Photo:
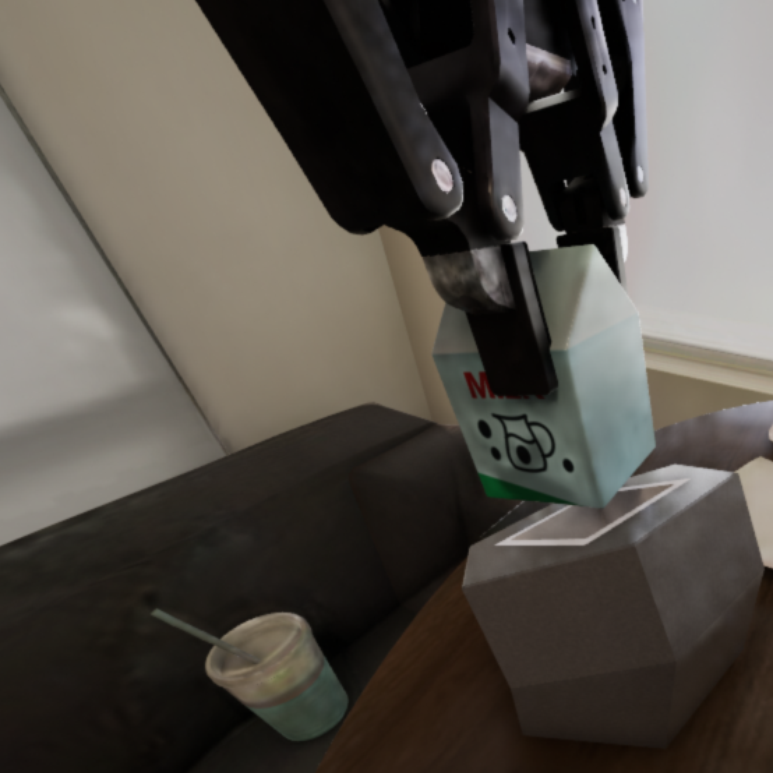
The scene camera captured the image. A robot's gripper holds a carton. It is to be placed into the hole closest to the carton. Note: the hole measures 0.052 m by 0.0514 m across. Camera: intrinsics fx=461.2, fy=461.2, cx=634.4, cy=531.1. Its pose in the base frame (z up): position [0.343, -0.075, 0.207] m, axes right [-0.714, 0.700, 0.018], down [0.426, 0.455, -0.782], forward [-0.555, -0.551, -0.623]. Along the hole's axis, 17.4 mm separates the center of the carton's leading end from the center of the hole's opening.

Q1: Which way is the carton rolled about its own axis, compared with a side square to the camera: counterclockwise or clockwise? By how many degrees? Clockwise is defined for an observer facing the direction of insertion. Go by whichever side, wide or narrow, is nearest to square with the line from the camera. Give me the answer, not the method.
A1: clockwise, 35 deg
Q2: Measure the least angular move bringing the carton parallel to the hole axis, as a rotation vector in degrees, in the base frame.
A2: [20, -4, -2]
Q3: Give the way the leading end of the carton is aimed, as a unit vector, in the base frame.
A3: [-0.08, 0.16, -0.98]
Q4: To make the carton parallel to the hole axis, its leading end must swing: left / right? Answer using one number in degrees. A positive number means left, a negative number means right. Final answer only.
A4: -6
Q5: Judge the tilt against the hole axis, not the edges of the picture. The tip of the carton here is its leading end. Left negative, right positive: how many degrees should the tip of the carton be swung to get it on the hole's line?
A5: 6°
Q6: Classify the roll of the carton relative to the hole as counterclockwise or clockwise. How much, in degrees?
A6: counterclockwise, 15 deg
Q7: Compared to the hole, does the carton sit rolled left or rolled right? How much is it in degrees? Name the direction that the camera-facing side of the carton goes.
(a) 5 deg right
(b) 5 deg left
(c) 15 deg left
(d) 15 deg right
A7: d
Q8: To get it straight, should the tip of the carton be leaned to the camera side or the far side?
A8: Lean it 19° to the camera side.
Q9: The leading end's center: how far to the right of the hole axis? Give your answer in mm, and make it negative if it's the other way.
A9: -0.1
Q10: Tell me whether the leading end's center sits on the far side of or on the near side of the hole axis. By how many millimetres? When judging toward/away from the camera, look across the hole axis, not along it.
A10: Unclear from this view: somewhere between 9.0 mm to the near side and 3.0 mm to the far side. I'd look again from closer, or from another side.
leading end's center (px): (575, 472)
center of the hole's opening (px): (591, 512)
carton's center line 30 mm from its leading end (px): (557, 399)
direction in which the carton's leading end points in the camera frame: [0.15, 0.81, 0.57]
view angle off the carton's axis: 64 deg
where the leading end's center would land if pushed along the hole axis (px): (590, 512)
